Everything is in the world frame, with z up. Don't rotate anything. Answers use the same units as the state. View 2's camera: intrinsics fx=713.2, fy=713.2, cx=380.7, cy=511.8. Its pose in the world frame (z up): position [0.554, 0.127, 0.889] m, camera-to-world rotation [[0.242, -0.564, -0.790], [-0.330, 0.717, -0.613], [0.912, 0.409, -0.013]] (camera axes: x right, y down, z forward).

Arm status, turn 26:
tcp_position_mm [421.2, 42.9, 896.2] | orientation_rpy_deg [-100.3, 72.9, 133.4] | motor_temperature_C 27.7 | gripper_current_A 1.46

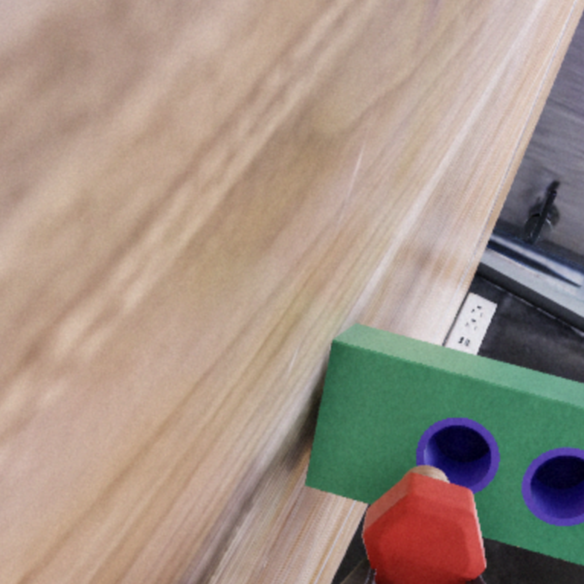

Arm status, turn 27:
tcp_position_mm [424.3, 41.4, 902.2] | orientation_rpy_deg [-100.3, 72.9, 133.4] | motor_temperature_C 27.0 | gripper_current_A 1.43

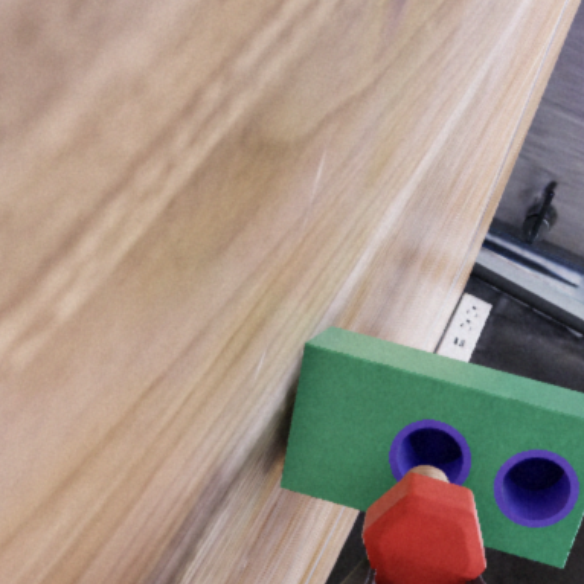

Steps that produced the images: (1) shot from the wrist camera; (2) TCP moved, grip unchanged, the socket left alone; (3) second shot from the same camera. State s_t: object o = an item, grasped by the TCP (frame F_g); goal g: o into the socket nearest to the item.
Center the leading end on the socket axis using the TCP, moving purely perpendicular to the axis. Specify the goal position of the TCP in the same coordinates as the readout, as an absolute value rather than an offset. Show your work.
Now at [424.3, 41.4, 902.2]
Move by [3.9, -1.9, -1.6]
x: 424.3 + 3.9 = 428.2
y: 41.4 - 1.9 = 39.5
z: 902.2 - 1.6 = 900.6
Answer: [428.2, 39.5, 900.6]
